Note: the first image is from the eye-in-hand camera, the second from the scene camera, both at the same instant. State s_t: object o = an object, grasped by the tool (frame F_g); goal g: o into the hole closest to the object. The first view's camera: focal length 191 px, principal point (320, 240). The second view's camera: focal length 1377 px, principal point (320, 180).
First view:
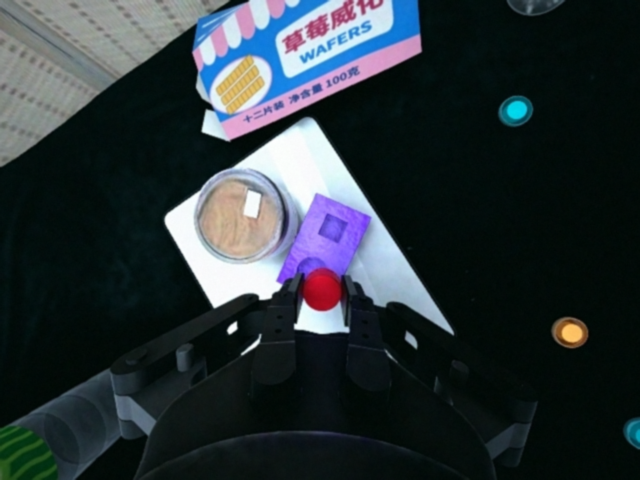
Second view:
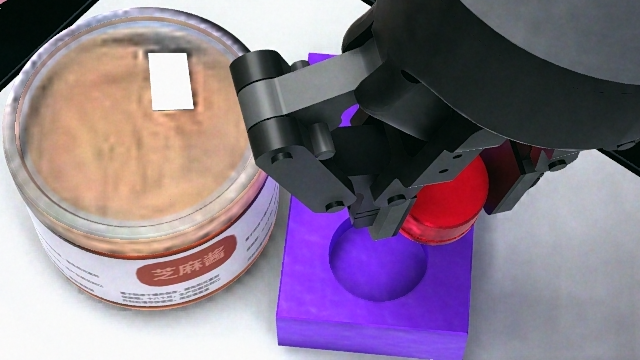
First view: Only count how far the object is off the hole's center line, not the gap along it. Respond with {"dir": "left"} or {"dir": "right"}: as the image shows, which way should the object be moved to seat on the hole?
{"dir": "left"}
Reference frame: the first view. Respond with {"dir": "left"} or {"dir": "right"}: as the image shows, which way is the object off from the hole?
{"dir": "right"}
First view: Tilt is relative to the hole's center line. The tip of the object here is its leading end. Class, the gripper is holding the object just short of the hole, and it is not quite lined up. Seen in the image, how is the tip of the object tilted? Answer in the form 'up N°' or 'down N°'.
up 10°
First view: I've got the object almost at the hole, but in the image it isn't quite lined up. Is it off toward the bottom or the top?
bottom
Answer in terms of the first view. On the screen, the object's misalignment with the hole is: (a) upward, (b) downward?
(b) downward
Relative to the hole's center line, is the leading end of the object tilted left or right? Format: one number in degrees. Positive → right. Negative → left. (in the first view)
-4
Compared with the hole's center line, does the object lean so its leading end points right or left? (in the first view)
left
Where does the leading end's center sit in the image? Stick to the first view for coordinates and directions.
(322, 285)
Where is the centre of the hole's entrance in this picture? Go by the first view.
(312, 272)
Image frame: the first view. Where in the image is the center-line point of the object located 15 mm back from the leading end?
(322, 294)
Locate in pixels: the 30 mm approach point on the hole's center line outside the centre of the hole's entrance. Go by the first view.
(306, 279)
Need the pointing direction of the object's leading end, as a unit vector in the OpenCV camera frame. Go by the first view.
[0.03, -0.18, 0.98]
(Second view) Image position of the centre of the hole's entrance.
(378, 254)
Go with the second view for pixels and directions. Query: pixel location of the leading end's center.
(431, 196)
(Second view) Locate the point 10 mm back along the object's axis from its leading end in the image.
(437, 185)
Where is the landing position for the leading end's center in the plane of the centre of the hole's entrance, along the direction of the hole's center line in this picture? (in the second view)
(423, 250)
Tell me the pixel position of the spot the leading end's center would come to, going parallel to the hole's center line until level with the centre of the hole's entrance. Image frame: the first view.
(326, 276)
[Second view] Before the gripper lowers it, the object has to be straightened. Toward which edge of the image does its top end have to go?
Left
